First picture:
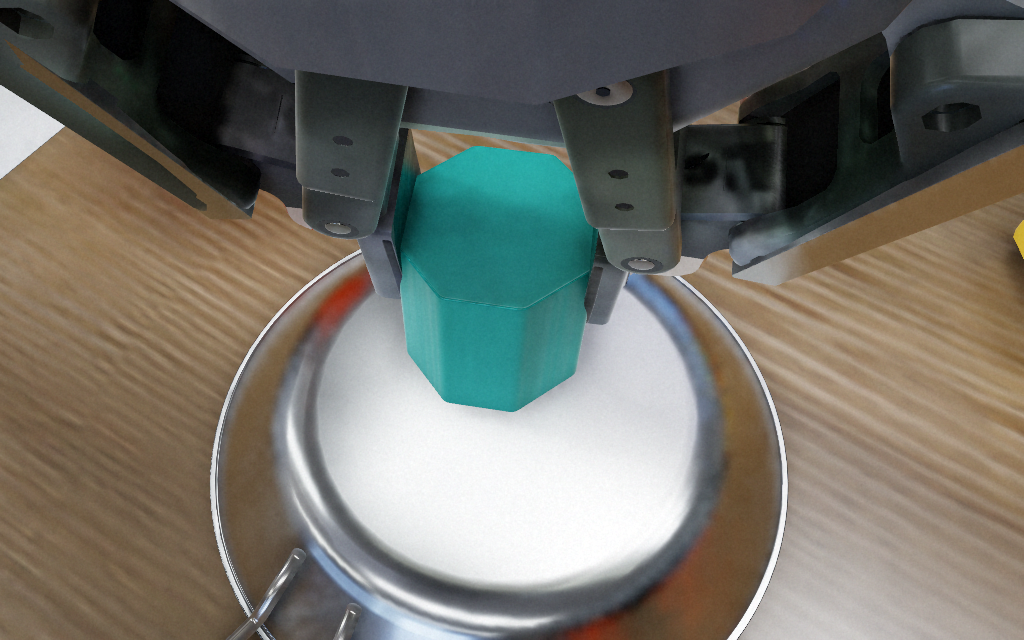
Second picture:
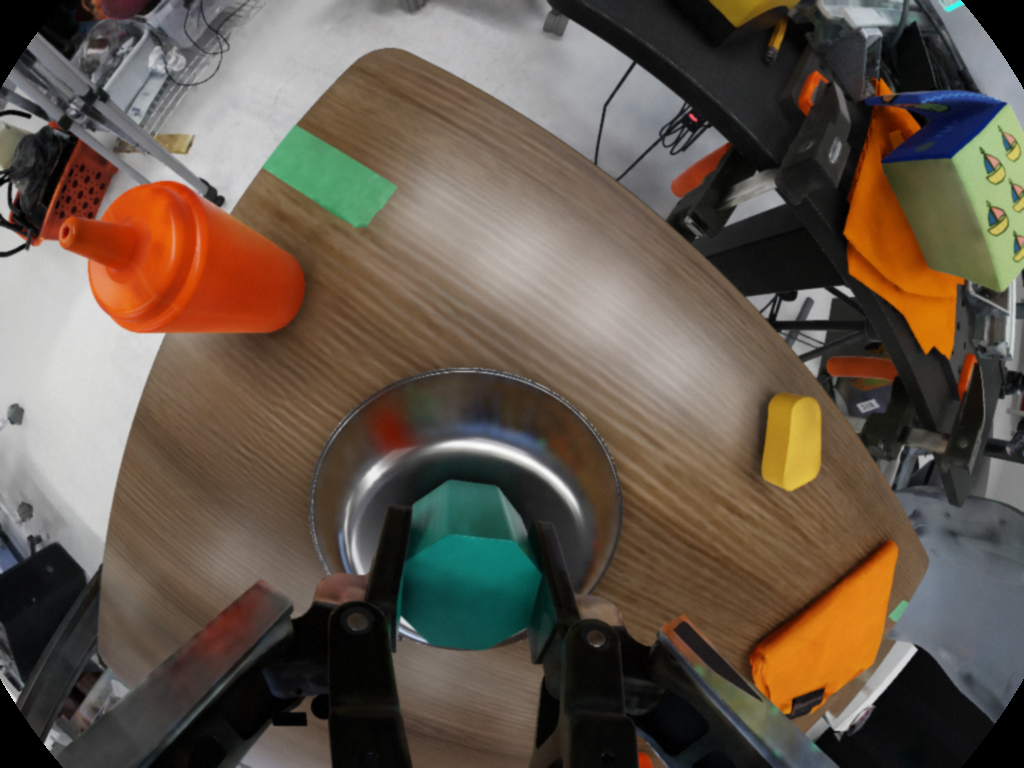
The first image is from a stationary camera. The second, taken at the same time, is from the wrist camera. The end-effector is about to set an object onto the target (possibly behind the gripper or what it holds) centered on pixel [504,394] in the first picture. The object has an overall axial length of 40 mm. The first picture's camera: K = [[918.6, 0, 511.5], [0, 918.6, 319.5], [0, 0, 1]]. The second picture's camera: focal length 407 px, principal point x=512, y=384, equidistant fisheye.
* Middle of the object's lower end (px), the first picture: x=495, y=334
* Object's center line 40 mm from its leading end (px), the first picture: x=501, y=223
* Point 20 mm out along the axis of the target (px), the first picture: x=506, y=348
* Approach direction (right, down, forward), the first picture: [-0.03, 0.53, 0.85]
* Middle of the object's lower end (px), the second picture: x=464, y=531
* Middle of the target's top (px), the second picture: x=469, y=559
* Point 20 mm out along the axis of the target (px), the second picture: x=471, y=590
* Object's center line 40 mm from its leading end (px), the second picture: x=470, y=597
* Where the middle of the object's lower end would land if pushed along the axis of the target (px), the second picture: x=464, y=527
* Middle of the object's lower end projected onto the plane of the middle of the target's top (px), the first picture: x=495, y=341
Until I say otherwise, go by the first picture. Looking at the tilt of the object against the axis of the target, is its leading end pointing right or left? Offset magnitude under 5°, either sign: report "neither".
neither
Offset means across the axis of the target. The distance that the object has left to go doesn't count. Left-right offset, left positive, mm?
2.3 mm
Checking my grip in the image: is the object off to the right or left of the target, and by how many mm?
Left, 2.3 mm
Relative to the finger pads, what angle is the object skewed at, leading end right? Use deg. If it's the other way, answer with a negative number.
0
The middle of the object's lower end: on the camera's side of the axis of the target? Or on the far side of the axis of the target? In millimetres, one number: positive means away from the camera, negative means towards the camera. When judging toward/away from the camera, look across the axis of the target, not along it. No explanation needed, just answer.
13.4
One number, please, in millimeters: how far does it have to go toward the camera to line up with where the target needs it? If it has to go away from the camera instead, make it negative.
+13.4 mm
